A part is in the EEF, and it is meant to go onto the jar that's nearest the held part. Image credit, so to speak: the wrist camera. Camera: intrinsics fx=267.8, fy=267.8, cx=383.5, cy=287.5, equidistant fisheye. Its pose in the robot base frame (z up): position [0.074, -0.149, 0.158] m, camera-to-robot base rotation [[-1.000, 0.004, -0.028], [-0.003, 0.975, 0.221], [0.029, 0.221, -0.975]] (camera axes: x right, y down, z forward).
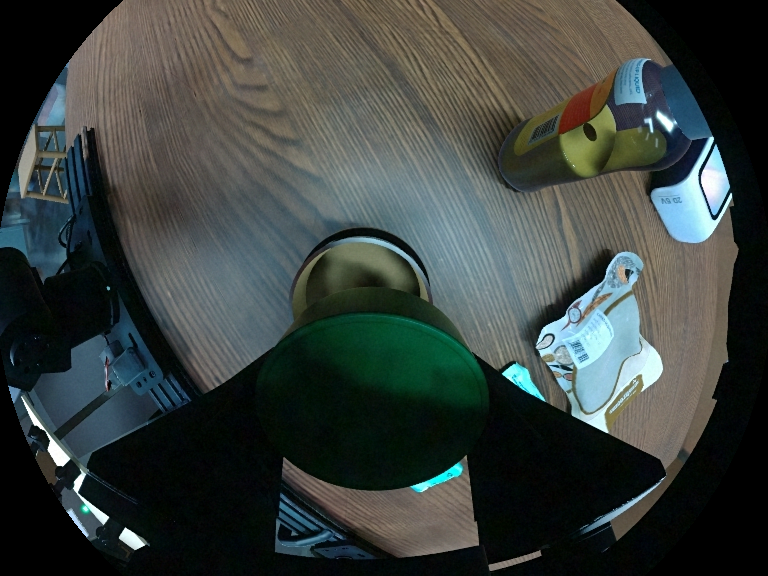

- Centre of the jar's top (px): (359,312)
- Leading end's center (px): (373,382)
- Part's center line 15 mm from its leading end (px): (371,409)
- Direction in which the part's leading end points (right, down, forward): [-0.01, -0.23, 0.97]
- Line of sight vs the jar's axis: 18°
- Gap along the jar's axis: 0.0219 m
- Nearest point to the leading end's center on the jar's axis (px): (355,333)
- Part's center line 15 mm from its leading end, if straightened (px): (372,408)
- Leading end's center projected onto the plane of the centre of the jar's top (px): (373,353)

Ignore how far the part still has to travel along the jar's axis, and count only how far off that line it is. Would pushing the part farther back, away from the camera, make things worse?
Yes

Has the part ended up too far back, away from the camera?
Yes

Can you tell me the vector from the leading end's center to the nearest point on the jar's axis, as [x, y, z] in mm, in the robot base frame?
[5.3, -18.3, 0.0]

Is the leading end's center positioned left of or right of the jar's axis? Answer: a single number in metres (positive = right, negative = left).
+0.0070

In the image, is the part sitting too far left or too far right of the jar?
Right
